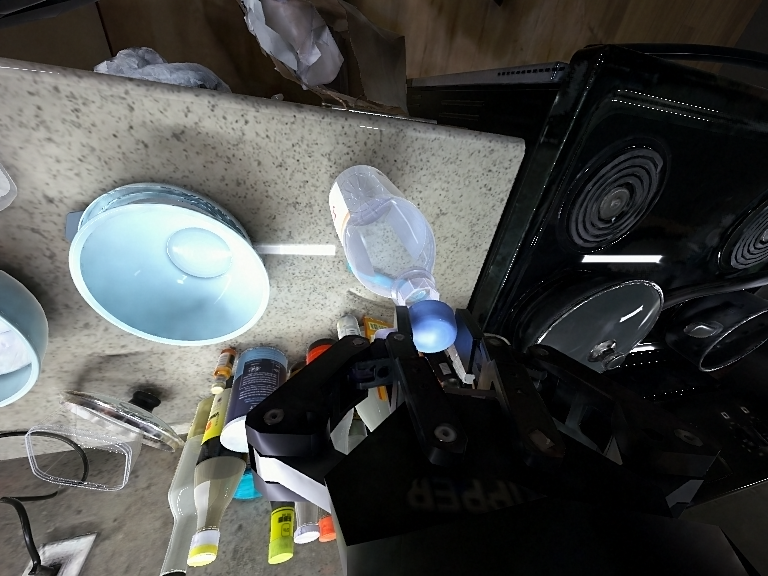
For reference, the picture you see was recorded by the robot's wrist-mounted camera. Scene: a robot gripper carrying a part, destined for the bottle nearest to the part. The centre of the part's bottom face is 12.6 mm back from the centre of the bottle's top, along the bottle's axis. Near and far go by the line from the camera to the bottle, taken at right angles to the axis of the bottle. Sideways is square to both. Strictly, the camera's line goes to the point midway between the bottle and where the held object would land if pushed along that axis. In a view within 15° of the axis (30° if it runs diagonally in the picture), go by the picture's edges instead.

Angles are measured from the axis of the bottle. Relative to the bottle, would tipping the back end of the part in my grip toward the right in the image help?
Yes

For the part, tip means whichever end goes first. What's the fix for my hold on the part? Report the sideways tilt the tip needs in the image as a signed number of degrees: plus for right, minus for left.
-14.1°

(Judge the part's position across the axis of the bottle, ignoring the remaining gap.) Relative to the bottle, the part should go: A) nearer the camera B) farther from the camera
A

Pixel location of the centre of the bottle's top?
(421, 303)

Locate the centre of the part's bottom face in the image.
(428, 319)

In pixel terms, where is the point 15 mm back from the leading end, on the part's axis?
(431, 336)

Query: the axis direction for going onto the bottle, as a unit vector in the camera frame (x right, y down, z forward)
[-0.24, -0.56, 0.80]

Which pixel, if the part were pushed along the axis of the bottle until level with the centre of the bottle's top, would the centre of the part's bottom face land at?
(421, 306)

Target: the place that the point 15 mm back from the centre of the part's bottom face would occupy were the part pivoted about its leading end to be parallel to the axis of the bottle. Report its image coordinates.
(437, 335)
